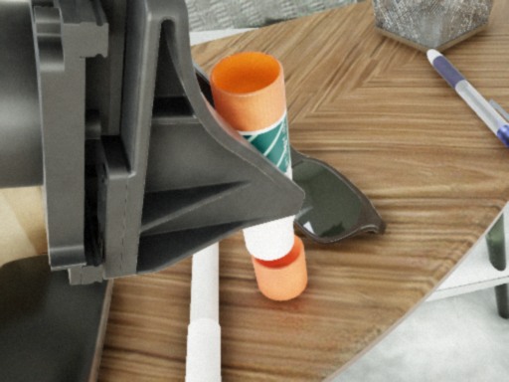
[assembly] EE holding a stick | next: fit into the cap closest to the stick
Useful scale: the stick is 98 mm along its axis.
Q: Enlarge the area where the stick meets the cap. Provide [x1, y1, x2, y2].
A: [170, 100, 400, 330]
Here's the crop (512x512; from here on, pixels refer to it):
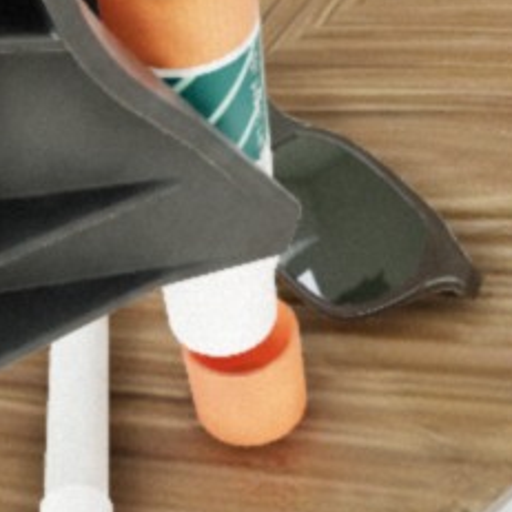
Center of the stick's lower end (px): (222, 311)
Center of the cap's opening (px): (238, 332)
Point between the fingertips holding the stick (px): (263, 173)
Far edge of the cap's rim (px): (231, 294)
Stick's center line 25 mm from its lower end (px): (211, 235)
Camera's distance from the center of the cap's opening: 27.7 cm
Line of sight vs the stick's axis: 38 deg
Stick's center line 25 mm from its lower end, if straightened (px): (206, 226)
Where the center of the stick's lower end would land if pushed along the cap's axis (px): (229, 344)

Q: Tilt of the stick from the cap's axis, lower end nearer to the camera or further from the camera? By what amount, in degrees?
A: 7 deg further

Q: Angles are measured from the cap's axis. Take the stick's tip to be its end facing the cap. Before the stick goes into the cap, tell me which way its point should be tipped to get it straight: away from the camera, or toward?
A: Toward

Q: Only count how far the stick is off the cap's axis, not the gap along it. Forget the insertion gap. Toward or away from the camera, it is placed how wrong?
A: Too much toward the camera

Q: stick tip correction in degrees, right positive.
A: 2

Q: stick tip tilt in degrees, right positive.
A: -2

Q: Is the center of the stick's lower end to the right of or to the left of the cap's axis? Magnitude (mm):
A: 2.7 mm left
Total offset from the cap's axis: 4.1 mm
